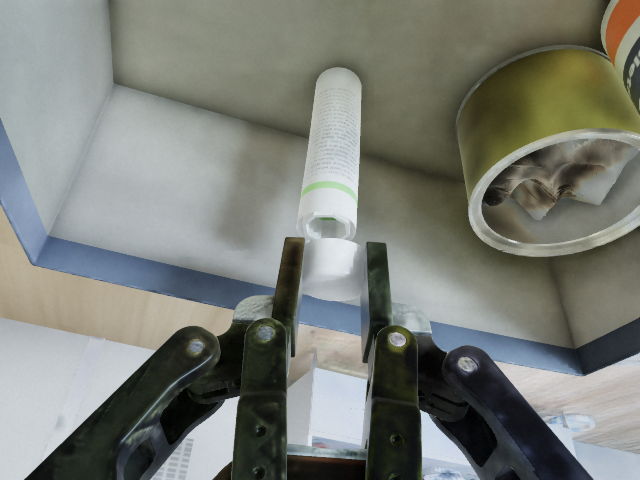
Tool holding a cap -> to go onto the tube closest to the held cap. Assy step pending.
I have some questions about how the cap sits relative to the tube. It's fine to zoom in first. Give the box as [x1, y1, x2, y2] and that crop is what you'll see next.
[270, 170, 430, 330]
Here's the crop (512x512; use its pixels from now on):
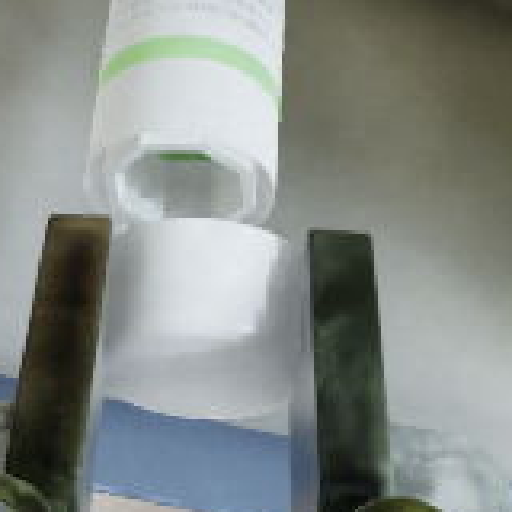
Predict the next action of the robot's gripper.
Tilt the cap's back end 5 deg closer to the camera, pivoting on its leading end. Shift the cap 3.8 mm left and 4.6 mm farther from the camera. Then push it straight on.
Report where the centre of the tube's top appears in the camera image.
(179, 191)
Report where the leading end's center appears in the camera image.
(205, 270)
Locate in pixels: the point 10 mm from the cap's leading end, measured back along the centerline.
(199, 347)
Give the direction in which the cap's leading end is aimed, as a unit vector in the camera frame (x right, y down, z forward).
[0.08, -0.85, 0.52]
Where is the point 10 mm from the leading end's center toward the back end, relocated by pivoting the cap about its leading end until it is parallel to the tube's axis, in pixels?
(200, 343)
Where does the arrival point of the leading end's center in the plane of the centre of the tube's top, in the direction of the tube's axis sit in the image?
(211, 170)
